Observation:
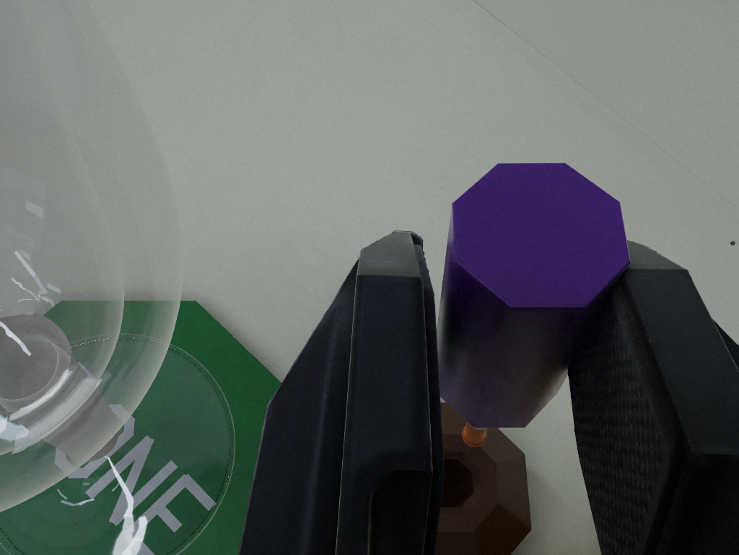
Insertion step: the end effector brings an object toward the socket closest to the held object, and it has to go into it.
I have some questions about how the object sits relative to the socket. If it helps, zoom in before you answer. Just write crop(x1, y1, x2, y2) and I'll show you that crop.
crop(360, 350, 550, 540)
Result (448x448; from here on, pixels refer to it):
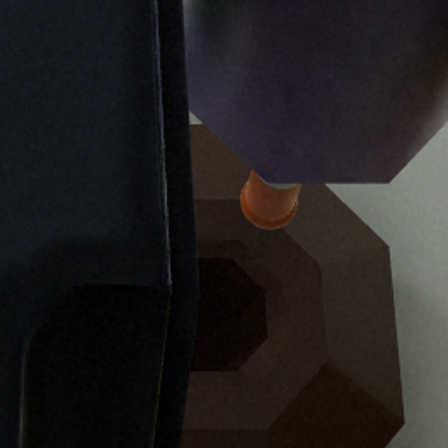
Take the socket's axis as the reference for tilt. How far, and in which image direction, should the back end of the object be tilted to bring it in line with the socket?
8° to the right
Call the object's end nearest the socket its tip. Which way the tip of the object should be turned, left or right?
It should be turned to the left.
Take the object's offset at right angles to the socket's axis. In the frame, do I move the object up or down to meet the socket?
down
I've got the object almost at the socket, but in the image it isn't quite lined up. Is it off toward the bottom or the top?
top
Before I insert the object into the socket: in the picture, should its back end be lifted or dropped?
Dropped
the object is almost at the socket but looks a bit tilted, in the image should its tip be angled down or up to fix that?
its tip should be angled up.
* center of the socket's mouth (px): [214, 311]
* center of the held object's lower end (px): [266, 208]
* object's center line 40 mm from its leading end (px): [325, 24]
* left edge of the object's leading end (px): [240, 208]
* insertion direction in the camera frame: [-0.10, 0.41, 0.90]
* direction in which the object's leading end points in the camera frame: [0.03, 0.47, 0.88]
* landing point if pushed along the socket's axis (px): [191, 280]
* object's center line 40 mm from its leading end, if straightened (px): [414, 66]
